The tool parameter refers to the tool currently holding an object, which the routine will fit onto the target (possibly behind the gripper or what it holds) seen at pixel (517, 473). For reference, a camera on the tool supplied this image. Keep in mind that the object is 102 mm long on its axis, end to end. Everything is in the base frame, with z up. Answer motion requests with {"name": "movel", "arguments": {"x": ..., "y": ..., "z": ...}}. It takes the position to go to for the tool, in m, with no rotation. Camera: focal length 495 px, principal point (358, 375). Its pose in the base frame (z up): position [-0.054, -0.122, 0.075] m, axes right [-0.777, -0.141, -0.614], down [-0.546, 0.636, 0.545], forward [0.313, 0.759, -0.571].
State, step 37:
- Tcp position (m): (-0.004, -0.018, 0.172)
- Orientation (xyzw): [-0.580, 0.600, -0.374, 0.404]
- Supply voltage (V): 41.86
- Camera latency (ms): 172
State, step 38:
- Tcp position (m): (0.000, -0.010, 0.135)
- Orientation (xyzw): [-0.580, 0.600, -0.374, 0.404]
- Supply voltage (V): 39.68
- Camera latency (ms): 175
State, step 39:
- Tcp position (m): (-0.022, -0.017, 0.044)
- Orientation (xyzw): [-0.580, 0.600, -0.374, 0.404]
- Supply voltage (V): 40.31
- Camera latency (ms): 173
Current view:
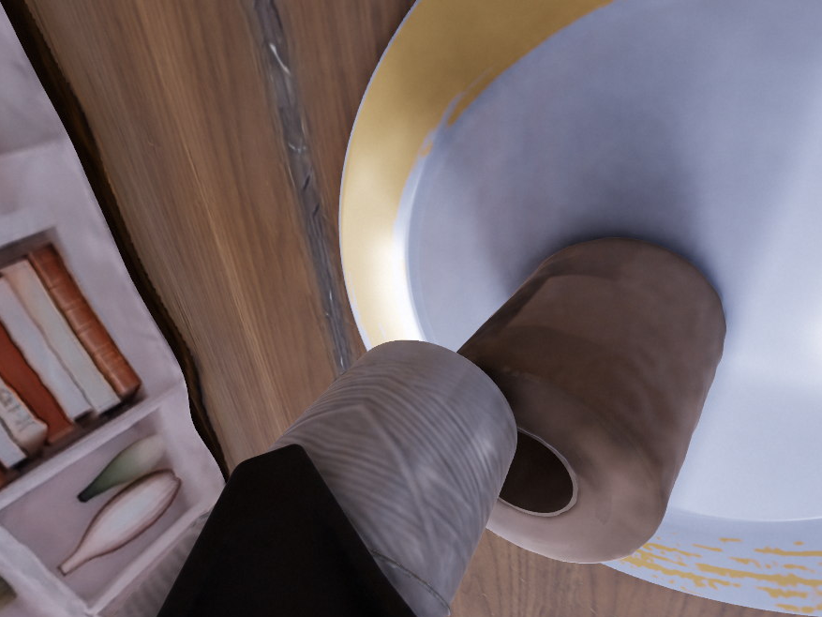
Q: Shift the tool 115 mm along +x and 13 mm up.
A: {"name": "movel", "arguments": {"x": 0.093, "y": -0.017, "z": 0.057}}
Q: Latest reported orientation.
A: [-0.580, 0.600, -0.374, 0.404]
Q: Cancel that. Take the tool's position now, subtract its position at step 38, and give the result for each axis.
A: (-0.022, -0.007, -0.091)
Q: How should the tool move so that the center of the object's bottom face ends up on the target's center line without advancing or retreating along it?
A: {"name": "movel", "arguments": {"x": -0.050, "y": -0.007, "z": 0.044}}
